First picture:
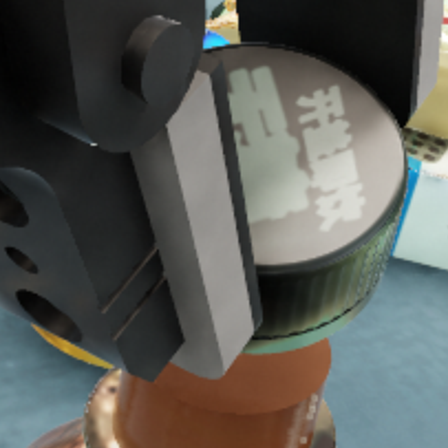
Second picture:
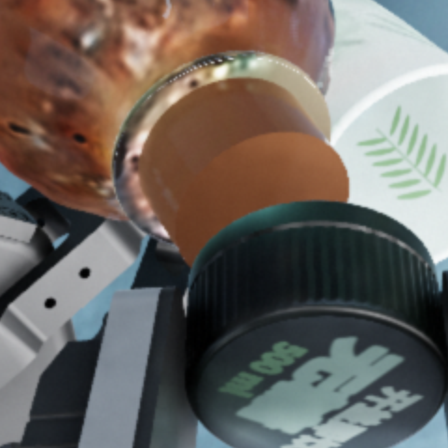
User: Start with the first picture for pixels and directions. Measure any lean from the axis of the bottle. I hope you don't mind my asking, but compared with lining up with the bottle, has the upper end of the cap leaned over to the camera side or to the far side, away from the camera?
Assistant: Camera side
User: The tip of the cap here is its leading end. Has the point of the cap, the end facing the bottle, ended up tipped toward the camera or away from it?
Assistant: Away from it
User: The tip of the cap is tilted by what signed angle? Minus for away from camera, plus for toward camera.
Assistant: -22°
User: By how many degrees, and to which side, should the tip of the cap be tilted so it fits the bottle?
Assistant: 4° to the left
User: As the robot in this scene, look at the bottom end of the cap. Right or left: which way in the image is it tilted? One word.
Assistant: right
